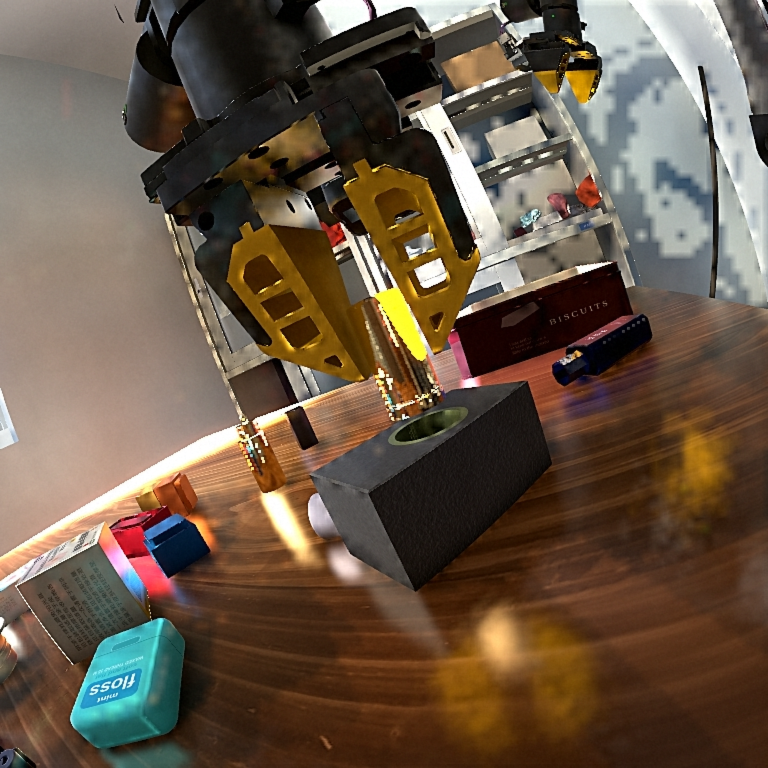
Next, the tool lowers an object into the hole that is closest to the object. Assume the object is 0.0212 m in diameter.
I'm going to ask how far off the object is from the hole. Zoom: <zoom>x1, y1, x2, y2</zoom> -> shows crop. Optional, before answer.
<zoom>290, 260, 540, 510</zoom>
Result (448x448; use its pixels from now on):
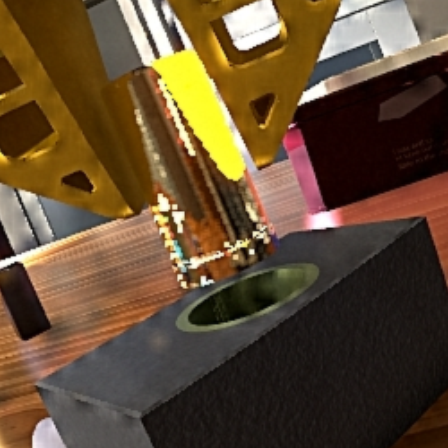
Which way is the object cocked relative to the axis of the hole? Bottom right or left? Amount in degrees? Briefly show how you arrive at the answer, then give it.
Bottom at (230, 264)
30 mm back along its center line: (170, 122)
If it were straight, that would be at (172, 122)
The difference has a component of 2.2 px left
At about 5.2 px/mm, that's 2.2 / 5.2 = 0.4 mm
Its upper end leans asin(0.4 / 30) = 1° that way, so its bottom points right
Answer: right, 1°
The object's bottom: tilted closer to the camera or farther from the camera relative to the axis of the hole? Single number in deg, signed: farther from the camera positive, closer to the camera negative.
-1
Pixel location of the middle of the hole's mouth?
(247, 295)
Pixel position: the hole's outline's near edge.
(254, 313)
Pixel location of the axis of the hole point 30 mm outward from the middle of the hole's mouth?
(192, 159)
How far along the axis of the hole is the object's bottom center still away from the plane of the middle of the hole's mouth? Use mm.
8.3 mm
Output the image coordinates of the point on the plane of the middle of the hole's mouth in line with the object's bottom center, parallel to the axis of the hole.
(244, 301)
